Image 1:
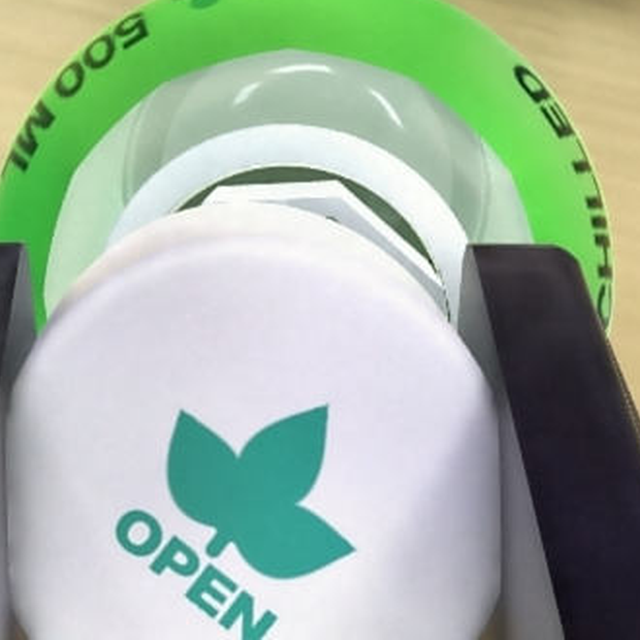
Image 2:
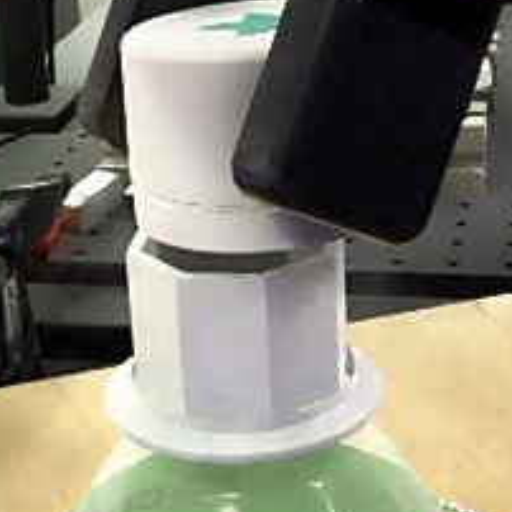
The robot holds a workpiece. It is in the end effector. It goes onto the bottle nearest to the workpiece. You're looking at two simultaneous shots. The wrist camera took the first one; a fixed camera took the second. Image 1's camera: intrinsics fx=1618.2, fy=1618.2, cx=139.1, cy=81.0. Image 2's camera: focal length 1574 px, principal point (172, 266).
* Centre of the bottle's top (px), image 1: (281, 364)
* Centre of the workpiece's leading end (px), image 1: (244, 421)
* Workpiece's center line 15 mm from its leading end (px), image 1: (247, 474)
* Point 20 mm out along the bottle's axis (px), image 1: (273, 426)
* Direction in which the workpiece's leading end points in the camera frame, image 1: [0.05, 0.00, 1.00]
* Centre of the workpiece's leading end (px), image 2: (271, 208)
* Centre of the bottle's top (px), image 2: (235, 237)
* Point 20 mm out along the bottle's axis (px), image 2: (226, 64)
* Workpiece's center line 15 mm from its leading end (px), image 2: (260, 75)
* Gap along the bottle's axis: 3.4 mm
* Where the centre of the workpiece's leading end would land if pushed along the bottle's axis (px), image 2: (272, 236)
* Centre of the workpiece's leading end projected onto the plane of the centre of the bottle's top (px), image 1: (246, 411)
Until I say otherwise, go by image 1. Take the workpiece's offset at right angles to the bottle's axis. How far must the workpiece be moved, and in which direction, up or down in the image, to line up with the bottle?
3.3 mm up
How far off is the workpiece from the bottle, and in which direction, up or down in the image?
3.3 mm down
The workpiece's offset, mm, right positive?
-2.4 mm
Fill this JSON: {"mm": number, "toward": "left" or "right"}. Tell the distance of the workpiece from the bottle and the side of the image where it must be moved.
{"mm": 2.4, "toward": "right"}
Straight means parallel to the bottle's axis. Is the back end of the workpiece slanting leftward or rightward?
It slants rightward.
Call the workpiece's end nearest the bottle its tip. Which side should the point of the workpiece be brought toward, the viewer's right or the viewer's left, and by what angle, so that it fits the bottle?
The viewer's right, 3°
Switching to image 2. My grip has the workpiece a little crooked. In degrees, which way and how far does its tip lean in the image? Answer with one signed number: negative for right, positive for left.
-2°
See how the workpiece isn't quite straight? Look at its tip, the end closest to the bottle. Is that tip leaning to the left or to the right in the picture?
Right
